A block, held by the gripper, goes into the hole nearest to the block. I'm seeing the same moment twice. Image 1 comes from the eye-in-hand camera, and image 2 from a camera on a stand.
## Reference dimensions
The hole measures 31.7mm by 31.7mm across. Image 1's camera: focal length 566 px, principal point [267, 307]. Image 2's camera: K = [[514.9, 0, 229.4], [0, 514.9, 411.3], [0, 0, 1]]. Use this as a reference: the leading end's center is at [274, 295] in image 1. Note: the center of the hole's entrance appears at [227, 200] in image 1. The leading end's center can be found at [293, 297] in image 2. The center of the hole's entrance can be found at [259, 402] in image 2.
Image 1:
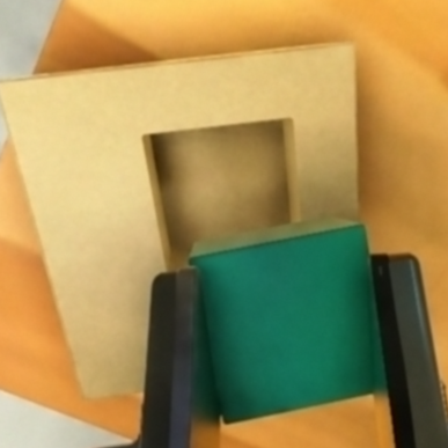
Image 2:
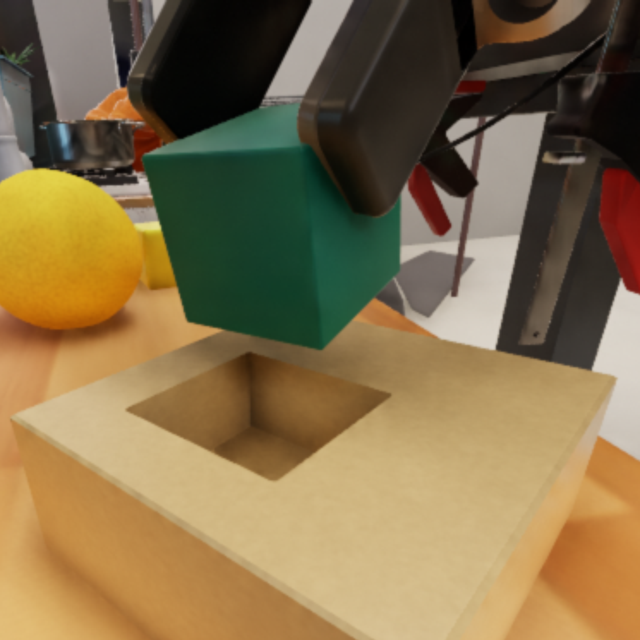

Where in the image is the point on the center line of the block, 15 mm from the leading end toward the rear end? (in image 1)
[282, 310]
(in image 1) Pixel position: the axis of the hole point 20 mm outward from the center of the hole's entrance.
[232, 226]
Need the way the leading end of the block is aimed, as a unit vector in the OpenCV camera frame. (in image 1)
[-0.09, -0.20, 0.98]
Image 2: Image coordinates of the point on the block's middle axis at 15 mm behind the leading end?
[282, 217]
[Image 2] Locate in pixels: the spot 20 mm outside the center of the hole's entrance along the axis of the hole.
[256, 281]
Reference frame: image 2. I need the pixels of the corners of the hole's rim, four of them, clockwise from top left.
[123, 409], [249, 351], [393, 394], [274, 482]
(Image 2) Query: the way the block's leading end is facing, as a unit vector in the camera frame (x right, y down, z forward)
[0.19, 0.78, 0.60]
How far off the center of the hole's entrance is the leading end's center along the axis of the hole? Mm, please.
12 mm
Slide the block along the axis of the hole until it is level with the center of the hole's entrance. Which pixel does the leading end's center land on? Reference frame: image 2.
[292, 356]
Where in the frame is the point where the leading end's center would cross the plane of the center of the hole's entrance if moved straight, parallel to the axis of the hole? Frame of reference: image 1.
[268, 276]
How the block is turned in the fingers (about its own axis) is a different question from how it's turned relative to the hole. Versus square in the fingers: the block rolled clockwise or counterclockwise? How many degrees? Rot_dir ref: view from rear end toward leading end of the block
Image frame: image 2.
5° counterclockwise
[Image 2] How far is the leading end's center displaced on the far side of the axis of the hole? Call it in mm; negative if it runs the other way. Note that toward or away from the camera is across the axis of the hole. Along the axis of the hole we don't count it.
19
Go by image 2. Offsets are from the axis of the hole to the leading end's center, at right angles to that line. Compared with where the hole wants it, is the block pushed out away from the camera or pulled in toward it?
Pushed out
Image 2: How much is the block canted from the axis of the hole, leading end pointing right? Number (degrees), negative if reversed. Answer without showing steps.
8
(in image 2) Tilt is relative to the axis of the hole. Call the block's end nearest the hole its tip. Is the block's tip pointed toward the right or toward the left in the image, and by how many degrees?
Toward the right, 8°
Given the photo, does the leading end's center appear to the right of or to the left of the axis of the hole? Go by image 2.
Right
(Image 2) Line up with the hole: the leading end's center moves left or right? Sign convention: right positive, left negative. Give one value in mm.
-6
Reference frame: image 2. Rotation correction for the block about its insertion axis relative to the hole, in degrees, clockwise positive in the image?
+4
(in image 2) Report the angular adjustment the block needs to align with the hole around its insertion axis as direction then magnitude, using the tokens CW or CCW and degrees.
CW 4
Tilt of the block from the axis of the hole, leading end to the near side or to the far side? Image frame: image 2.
Far side
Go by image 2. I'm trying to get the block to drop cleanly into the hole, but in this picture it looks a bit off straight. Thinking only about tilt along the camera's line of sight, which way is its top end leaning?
Toward the camera
